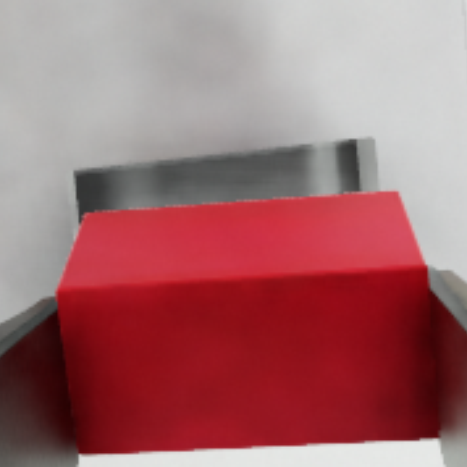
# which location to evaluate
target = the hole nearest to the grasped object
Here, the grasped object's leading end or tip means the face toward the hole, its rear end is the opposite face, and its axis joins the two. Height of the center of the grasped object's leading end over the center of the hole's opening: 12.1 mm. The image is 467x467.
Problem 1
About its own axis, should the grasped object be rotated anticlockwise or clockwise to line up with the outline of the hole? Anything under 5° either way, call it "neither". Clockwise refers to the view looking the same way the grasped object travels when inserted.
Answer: neither

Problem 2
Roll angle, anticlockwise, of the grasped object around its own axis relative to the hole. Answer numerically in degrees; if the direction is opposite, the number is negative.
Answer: 1

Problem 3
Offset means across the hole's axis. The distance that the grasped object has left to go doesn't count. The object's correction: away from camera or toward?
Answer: Toward the camera.

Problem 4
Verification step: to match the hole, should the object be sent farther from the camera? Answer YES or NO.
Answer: NO

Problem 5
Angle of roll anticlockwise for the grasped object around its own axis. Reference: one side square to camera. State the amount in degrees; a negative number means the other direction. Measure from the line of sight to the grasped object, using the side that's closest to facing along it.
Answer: 6

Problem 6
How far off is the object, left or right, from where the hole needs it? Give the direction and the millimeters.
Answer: 1.0 mm right

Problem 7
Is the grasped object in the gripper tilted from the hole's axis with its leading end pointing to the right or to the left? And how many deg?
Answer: 8° right

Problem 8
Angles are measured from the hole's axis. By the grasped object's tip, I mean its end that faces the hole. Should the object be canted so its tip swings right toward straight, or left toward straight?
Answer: Left

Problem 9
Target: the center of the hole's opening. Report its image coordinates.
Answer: [229, 232]

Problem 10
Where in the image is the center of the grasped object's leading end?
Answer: [247, 273]

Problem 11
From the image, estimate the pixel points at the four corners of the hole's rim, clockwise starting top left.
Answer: [66, 170], [375, 136], [388, 292], [83, 328]

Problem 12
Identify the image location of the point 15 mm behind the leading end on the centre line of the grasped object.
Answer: [247, 324]

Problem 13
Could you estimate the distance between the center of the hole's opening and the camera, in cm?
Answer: 18.1 cm

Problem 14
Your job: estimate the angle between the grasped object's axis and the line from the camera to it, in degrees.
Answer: 27

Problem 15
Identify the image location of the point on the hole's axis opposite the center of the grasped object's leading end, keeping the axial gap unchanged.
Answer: [237, 263]

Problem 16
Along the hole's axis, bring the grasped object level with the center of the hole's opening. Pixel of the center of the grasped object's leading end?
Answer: [237, 242]
